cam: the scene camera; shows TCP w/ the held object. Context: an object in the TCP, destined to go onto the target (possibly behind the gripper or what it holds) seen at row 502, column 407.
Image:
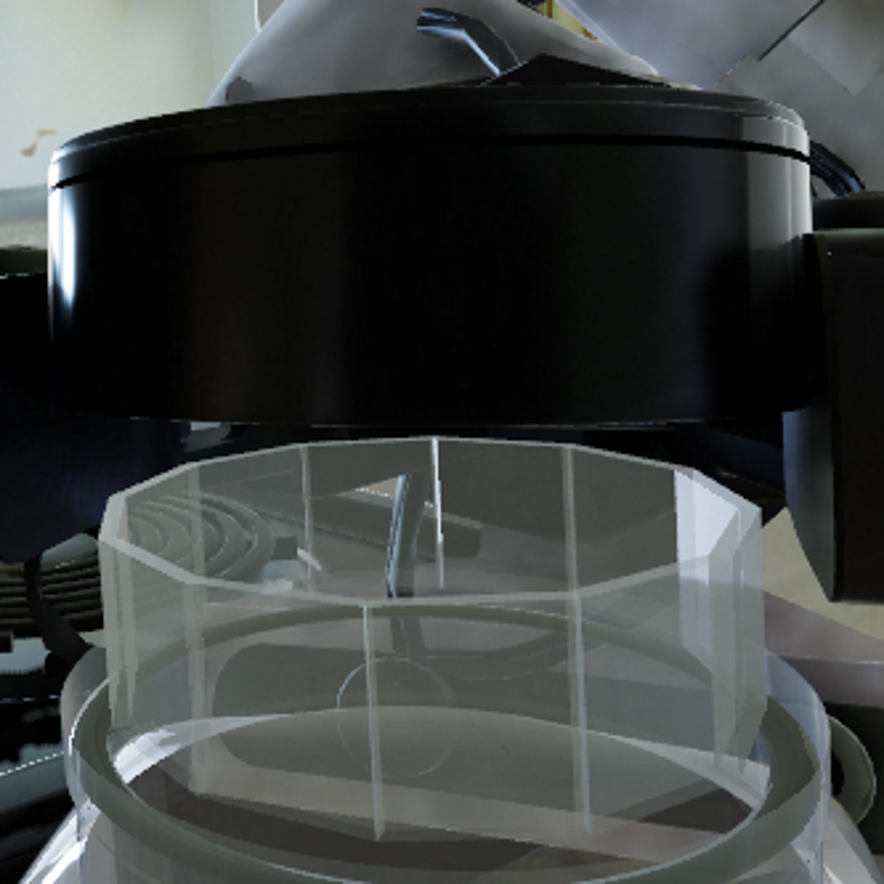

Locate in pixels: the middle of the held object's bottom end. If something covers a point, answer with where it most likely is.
[407, 398]
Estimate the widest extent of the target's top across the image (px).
658
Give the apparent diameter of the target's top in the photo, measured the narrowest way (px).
169
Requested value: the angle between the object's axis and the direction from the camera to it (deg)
87
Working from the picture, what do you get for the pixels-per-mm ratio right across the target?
13.2
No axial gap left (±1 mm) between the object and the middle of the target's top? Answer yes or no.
No
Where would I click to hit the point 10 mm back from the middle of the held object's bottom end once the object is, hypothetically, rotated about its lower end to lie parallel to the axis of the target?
[400, 269]
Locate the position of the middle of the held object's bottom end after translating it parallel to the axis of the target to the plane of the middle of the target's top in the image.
[413, 502]
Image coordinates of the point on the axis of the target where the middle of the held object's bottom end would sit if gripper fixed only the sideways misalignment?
[401, 398]
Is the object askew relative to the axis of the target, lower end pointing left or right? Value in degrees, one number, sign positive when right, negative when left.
-2
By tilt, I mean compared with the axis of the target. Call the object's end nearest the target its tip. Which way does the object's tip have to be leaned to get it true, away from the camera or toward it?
Away
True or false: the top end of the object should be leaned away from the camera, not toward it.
False
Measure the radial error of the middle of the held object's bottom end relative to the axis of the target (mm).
0
